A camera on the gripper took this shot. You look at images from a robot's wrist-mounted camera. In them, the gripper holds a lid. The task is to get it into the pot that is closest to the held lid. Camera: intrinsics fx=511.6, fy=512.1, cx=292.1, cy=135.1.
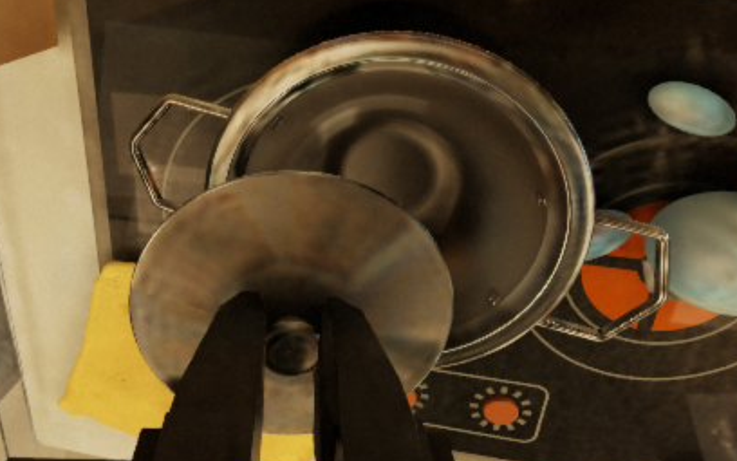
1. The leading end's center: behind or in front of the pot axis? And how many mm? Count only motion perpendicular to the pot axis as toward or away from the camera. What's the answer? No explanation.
Behind, 20.8 mm
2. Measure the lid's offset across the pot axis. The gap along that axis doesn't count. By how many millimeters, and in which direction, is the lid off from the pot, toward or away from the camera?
20.8 mm away from the camera
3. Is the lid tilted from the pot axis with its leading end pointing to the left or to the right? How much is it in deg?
Left, 10°
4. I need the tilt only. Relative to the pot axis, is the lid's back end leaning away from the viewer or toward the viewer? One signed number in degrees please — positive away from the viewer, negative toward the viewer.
-1
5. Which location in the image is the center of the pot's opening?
(385, 223)
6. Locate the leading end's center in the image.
(291, 316)
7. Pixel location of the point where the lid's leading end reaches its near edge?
(305, 170)
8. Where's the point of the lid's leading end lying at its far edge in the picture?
(280, 432)
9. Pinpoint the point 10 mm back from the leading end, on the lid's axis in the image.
(291, 345)
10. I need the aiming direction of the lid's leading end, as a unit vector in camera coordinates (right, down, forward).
[0.00, -0.36, 0.93]
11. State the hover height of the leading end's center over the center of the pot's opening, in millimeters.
18.3 mm
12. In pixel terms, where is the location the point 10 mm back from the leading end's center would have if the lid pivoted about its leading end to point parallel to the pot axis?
(284, 344)
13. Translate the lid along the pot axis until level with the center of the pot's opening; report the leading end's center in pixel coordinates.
(302, 273)
